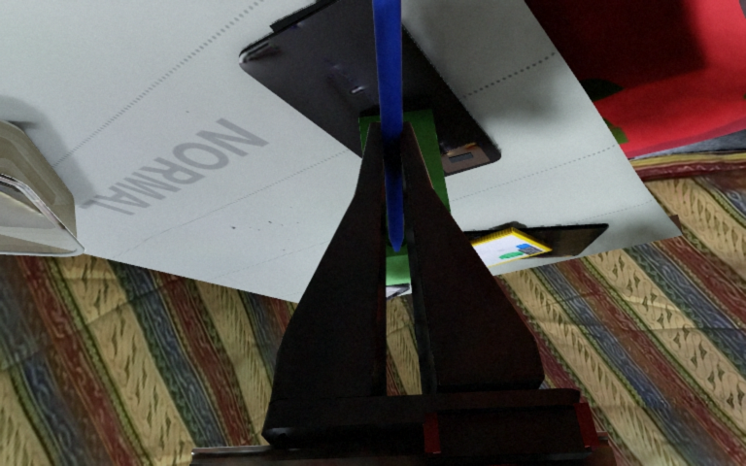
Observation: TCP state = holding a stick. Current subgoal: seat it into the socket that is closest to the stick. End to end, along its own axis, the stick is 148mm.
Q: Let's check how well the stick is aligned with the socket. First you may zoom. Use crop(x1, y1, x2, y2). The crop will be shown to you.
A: crop(360, 190, 470, 300)
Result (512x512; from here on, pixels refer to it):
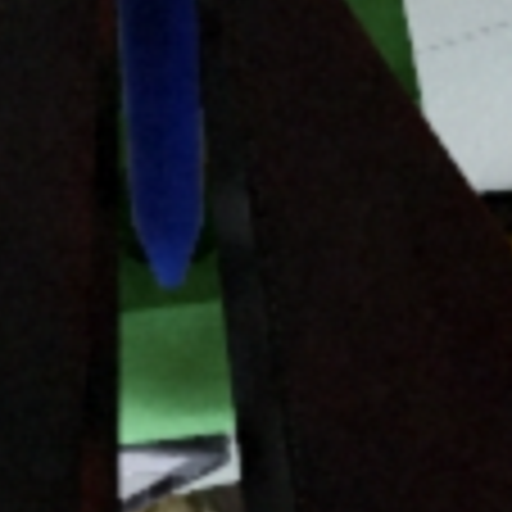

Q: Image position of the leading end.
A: (170, 282)

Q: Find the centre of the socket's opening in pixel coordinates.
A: (168, 209)

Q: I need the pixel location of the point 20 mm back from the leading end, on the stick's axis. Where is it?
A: (166, 171)

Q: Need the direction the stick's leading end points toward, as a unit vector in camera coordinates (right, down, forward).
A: [0.06, 0.49, 0.87]

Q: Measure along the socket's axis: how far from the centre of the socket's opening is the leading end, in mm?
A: 4 mm

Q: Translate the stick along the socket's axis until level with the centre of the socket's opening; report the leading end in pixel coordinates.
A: (170, 295)

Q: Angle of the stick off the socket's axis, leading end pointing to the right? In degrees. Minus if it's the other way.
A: 1

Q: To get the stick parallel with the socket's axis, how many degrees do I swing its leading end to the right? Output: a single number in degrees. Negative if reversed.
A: -1

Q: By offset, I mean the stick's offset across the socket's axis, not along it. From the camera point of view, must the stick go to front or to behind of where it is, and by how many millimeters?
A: To behind, 8 mm

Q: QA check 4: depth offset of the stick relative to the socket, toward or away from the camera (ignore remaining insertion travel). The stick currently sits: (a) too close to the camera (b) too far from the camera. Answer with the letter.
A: a

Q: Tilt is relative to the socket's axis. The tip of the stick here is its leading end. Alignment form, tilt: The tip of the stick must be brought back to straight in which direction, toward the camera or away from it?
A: The tip must be brought back 8° away from the camera.

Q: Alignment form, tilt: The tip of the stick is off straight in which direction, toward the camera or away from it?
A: The tip is off straight by 8° toward the camera.
